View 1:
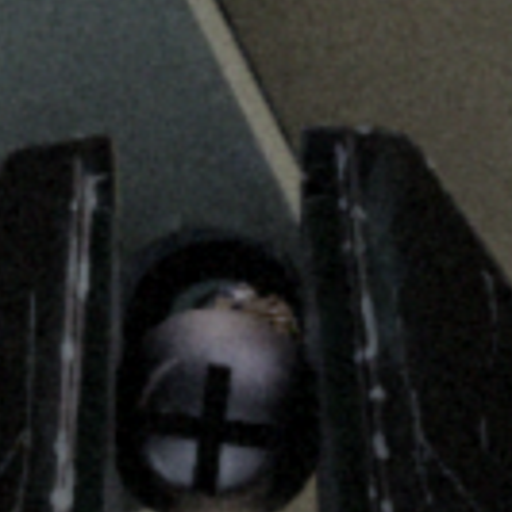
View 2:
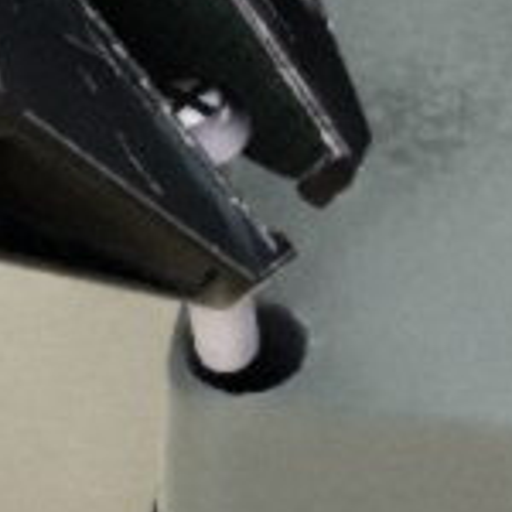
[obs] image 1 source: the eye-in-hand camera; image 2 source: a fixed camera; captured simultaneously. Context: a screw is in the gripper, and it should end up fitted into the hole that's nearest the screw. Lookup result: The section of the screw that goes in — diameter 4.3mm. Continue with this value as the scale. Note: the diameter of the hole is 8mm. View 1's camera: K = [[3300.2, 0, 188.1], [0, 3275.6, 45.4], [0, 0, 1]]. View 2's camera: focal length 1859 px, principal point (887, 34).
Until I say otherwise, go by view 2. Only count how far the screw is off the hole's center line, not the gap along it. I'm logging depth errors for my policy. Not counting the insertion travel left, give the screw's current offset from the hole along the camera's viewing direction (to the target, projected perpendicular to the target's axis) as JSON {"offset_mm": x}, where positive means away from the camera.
{"offset_mm": -1.4}
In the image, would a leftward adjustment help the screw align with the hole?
No
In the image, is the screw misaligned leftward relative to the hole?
Yes
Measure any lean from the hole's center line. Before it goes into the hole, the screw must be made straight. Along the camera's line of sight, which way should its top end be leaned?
Toward the camera
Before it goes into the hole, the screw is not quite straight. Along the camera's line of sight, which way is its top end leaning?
Away from the camera
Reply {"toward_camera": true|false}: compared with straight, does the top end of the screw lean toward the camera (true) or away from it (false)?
{"toward_camera": false}
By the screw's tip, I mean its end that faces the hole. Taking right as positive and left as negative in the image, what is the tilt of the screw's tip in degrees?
7°
